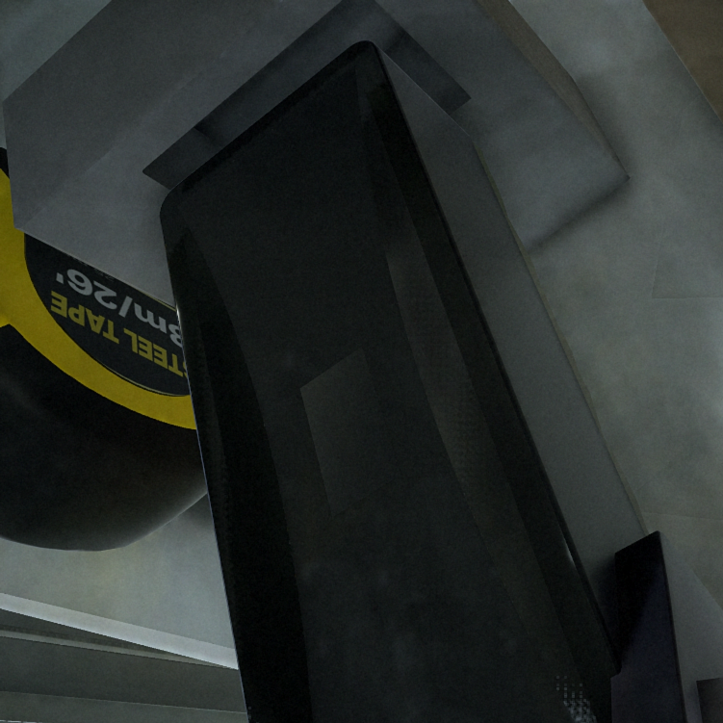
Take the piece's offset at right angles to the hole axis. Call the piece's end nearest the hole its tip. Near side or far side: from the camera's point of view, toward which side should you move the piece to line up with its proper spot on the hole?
Near side

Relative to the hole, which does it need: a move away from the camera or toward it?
toward
